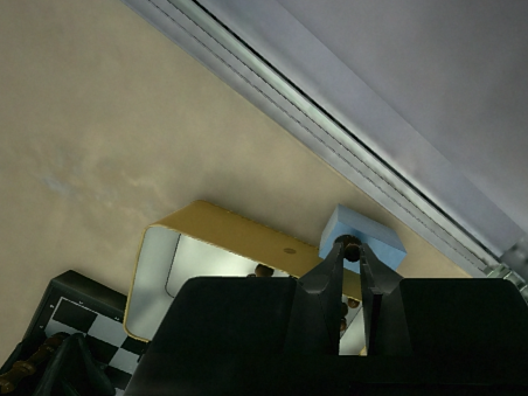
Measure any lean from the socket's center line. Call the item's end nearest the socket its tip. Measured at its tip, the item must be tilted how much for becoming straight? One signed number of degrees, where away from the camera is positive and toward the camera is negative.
-18°
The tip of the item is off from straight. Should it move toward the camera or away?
toward
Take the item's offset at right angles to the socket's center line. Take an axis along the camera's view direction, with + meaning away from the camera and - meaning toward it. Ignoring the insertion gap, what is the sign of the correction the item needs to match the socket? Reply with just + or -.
+
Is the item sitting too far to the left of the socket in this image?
No
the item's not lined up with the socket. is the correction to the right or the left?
to the left
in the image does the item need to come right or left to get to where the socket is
left
